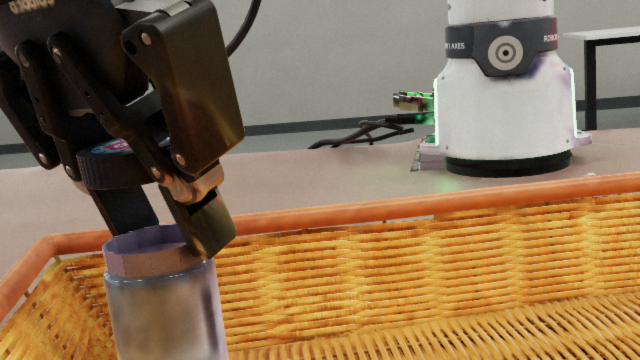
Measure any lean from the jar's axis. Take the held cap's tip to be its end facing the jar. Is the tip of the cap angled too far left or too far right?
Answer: Too far right
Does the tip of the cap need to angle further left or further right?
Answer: Further left
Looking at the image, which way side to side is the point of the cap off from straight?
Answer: Right
